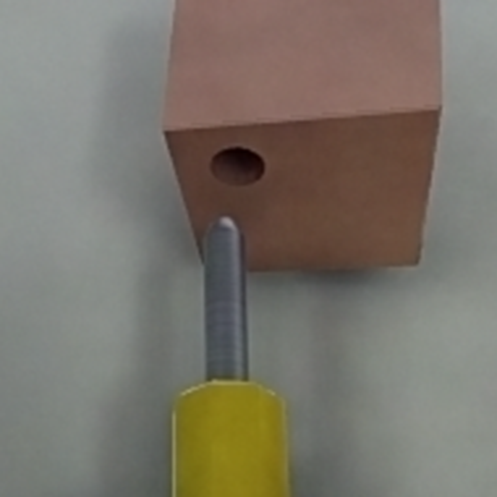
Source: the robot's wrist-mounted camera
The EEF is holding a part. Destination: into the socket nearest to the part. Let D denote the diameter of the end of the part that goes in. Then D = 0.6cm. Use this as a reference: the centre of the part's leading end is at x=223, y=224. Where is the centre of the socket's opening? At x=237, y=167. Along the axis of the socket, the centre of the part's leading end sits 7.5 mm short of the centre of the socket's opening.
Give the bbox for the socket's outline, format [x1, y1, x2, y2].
[209, 147, 265, 186]
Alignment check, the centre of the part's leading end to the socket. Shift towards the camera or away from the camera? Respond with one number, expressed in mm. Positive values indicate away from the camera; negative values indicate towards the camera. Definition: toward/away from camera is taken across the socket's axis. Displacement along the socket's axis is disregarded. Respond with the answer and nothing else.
-3.0
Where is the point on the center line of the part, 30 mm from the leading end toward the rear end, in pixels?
x=228, y=416
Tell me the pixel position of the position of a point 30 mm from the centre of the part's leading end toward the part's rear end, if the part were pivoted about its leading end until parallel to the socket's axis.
x=208, y=418
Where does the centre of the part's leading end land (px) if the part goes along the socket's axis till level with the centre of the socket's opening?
x=227, y=181
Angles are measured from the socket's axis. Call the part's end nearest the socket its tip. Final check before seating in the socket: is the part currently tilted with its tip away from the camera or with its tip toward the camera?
It is tilted with its tip 2° away from the camera.
